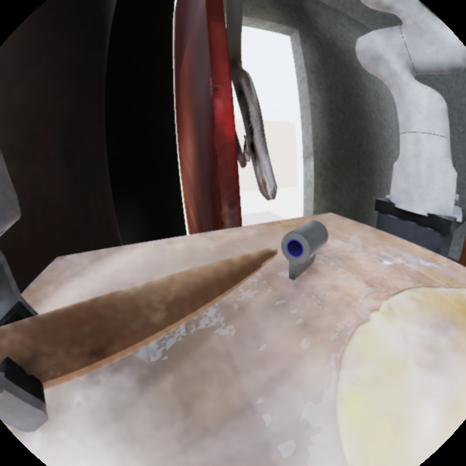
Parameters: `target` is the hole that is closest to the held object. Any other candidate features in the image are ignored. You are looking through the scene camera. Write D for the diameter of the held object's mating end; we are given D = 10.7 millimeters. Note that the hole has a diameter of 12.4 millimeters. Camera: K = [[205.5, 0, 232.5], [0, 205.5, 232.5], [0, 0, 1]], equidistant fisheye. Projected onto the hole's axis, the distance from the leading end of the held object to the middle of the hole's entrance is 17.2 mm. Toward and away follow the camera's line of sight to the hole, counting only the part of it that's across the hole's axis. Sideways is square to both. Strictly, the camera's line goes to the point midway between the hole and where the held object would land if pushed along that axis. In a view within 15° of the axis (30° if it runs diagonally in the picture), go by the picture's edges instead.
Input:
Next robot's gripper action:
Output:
Shift the held object 0.61 cm toward the bottom of the picture and 0.24 cm toward the viewer. Then push it straight in.

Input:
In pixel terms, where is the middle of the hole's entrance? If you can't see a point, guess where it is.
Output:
(294, 248)

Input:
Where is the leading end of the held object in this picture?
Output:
(274, 250)

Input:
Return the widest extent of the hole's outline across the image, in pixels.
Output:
17 px

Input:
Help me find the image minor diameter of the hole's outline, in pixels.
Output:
14 px

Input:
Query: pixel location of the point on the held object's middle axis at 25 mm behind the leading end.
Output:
(249, 264)

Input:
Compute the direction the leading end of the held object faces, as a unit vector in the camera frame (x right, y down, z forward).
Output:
[0.72, -0.24, 0.65]

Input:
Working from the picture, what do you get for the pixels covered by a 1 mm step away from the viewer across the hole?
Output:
1.1

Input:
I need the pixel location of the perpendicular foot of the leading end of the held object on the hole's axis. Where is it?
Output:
(281, 257)

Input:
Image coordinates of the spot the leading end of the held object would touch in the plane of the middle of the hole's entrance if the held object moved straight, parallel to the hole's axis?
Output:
(288, 242)
